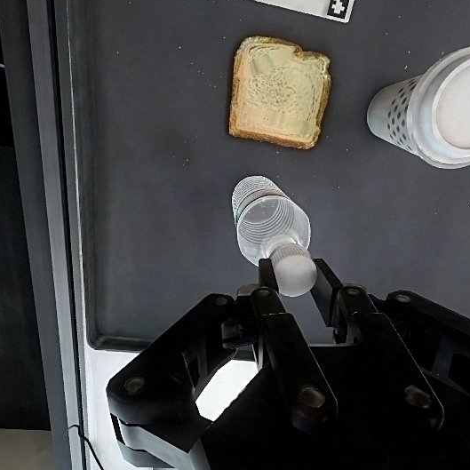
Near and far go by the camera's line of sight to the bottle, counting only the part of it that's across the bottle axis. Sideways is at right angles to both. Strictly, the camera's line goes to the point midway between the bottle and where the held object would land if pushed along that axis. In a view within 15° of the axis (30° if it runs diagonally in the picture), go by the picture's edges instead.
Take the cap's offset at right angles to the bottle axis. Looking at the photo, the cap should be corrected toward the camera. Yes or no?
No
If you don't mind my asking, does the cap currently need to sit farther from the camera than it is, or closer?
farther
